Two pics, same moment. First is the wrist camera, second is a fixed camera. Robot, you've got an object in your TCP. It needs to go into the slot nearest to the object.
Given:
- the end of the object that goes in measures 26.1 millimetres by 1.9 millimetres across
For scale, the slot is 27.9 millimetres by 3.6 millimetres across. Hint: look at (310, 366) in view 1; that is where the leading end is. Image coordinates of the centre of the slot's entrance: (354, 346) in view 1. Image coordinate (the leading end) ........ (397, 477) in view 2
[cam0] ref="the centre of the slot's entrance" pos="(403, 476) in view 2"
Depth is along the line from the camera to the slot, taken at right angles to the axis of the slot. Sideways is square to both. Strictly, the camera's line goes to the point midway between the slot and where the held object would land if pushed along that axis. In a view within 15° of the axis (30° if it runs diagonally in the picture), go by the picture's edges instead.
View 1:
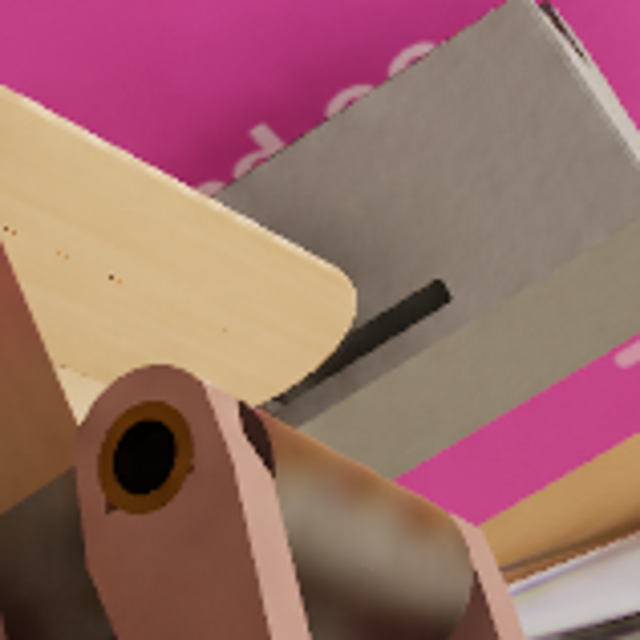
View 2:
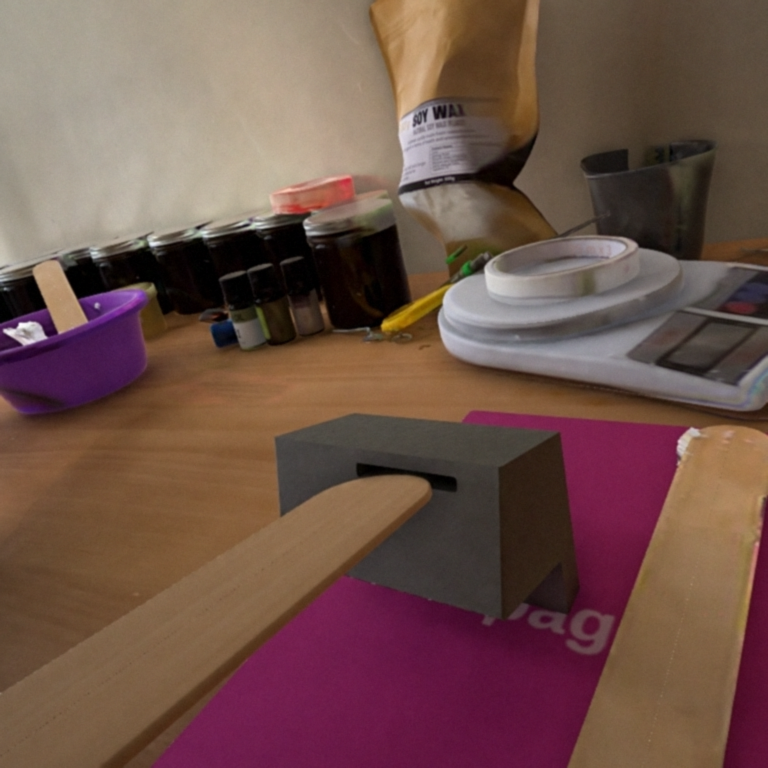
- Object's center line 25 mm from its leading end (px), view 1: (204, 316)
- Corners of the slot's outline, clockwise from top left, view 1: (258, 390), (440, 276), (454, 300), (270, 414)
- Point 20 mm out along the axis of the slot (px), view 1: (292, 308)
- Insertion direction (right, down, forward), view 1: [0.51, 0.36, 0.78]
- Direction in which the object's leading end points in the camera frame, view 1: [0.60, 0.36, 0.72]
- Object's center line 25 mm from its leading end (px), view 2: (331, 524)
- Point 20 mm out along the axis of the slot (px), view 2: (350, 502)
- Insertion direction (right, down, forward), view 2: [0.57, -0.15, 0.81]
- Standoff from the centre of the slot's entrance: 8.6 mm
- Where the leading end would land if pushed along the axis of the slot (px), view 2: (418, 467)
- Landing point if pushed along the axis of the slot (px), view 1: (336, 381)
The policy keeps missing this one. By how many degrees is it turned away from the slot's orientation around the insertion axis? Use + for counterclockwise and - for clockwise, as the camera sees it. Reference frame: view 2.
7°
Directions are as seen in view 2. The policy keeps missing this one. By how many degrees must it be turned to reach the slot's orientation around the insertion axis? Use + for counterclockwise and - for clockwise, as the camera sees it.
-7°
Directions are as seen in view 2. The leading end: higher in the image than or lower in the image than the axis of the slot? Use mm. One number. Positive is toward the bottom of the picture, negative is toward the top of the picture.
-0.3
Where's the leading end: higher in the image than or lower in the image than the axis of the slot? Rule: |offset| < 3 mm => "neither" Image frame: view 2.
neither
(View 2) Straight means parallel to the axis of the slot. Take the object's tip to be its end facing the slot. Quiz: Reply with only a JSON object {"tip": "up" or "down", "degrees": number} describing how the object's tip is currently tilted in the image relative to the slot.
{"tip": "up", "degrees": 6}
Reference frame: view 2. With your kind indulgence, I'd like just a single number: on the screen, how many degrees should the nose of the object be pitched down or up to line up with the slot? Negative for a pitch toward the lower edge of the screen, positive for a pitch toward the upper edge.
-6°
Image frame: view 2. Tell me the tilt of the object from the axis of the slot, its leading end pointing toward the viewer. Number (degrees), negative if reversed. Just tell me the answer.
-2
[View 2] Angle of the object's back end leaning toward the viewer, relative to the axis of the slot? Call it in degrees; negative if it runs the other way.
2
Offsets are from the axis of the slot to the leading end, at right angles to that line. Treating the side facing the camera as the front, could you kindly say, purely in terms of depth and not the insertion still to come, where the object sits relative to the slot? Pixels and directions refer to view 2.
In front of it
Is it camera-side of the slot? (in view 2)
Yes.
